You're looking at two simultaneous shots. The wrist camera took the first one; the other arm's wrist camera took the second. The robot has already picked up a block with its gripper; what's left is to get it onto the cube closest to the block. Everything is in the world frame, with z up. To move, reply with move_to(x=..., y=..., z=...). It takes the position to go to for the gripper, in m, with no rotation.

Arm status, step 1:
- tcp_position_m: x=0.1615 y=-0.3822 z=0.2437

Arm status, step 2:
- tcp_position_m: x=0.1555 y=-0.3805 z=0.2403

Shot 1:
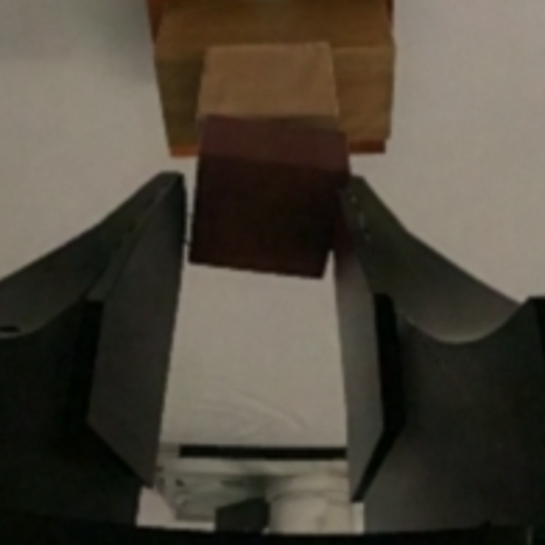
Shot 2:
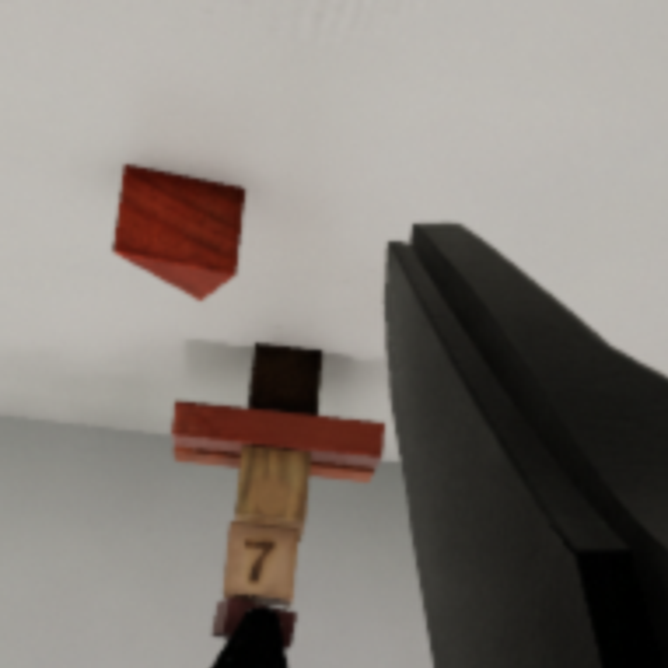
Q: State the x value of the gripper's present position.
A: 0.1555

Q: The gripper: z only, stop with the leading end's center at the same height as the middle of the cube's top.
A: move_to(x=0.1555, y=-0.3805, z=0.2379)
